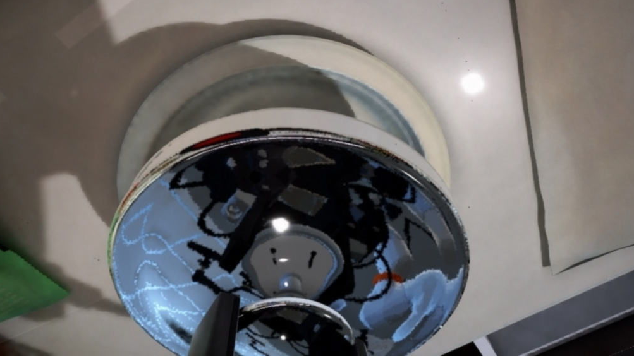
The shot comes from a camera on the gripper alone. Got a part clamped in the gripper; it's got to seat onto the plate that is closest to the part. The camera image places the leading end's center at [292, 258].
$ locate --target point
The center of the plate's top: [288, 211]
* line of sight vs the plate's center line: 34°
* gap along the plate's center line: 30.2 mm
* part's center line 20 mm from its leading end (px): [290, 299]
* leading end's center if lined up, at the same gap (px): [289, 253]
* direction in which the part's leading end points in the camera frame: [-0.01, -0.54, 0.84]
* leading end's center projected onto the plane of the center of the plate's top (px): [291, 215]
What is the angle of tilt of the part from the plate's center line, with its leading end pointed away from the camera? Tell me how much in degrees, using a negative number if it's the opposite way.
-5
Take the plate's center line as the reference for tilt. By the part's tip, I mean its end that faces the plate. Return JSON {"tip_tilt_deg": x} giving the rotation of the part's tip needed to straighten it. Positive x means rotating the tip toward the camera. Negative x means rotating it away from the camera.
{"tip_tilt_deg": -5}
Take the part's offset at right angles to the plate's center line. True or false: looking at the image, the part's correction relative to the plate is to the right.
False
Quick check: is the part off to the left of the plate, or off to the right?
It's off to the right.
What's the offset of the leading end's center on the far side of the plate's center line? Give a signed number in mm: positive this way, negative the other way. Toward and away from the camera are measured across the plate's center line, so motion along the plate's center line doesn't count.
2.4
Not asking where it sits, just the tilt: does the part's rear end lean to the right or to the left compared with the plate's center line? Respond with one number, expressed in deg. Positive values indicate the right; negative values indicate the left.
-4
